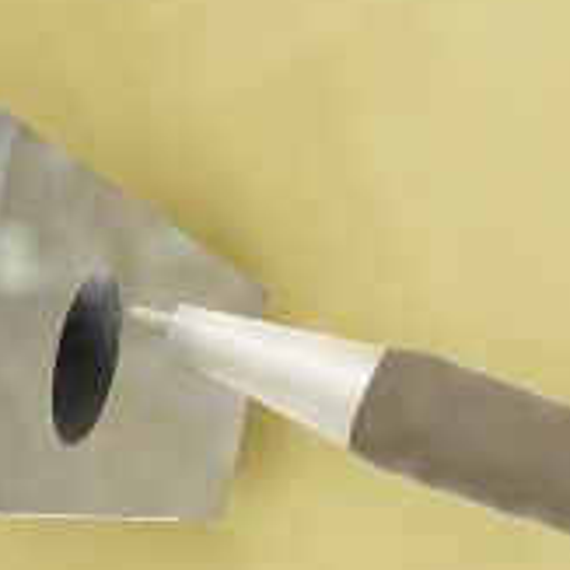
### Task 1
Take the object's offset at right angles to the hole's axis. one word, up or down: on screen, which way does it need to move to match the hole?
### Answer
down
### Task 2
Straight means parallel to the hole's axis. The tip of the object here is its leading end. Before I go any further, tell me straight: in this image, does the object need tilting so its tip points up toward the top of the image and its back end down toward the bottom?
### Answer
No
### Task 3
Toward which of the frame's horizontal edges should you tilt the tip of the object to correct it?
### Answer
Toward the bottom edge
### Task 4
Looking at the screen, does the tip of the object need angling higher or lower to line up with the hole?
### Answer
Lower
